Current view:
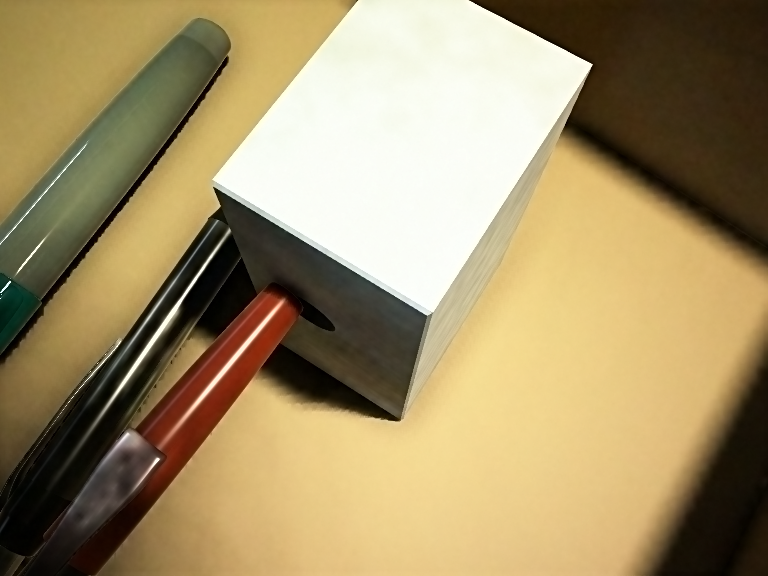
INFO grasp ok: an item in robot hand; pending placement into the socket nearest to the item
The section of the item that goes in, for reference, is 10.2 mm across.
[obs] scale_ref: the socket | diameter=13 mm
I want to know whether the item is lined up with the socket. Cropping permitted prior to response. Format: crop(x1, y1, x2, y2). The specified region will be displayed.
crop(150, 200, 450, 500)
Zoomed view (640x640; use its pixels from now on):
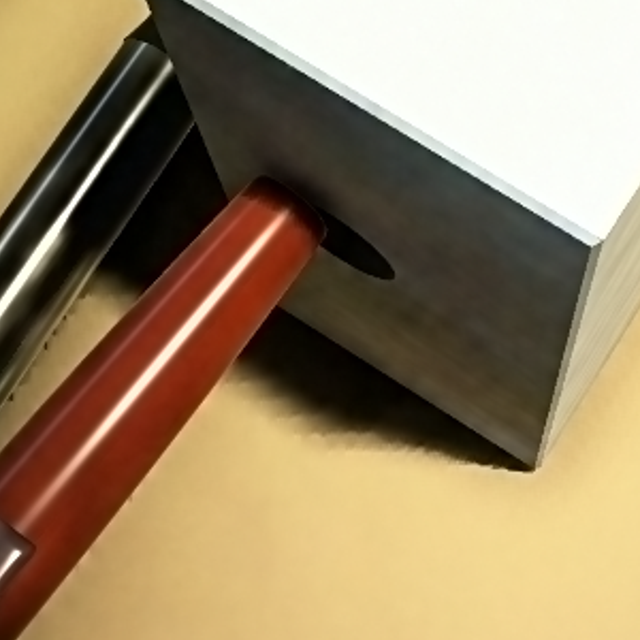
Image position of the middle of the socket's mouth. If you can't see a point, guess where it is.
[334, 237]
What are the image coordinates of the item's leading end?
[295, 201]
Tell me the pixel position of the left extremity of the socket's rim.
[274, 194]
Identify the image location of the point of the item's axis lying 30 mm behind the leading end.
[57, 485]
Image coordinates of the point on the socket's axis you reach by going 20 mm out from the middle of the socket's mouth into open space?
[201, 424]
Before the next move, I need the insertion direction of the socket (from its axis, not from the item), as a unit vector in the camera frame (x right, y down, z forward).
[0.54, -0.79, 0.30]
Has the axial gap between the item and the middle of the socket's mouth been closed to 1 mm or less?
yes
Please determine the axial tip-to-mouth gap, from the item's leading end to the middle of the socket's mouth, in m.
0.0008 m
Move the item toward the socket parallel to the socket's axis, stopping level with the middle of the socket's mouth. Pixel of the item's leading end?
[300, 193]
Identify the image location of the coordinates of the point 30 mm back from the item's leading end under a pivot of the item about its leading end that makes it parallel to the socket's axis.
[78, 500]
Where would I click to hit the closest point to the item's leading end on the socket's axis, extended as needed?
[329, 244]
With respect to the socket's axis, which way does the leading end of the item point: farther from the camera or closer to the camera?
closer
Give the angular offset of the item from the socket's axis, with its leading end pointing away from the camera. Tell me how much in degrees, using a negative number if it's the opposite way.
-2
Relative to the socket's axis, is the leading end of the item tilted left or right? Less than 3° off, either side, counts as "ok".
right
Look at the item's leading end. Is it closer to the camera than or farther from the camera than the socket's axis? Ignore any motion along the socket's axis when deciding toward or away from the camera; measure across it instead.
closer
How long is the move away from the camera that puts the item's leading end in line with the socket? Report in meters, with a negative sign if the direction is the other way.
0.0061
